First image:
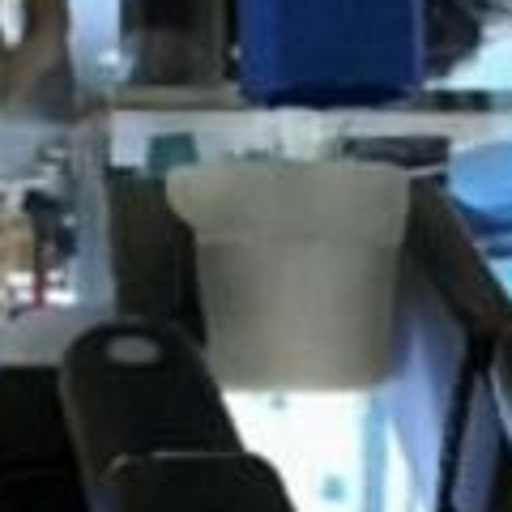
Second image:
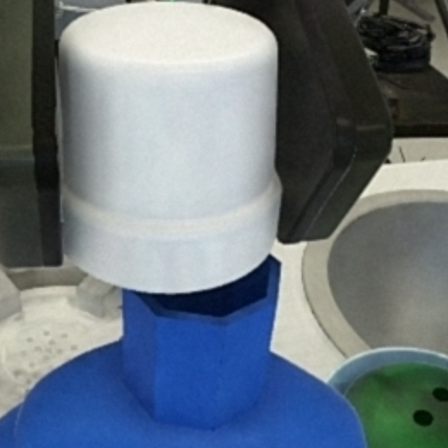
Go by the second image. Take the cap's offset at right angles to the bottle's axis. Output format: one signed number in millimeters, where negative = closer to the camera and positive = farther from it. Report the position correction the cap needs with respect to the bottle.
1.5
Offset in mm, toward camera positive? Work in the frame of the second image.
1.5 mm
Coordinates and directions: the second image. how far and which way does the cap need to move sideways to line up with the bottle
4.8 mm right
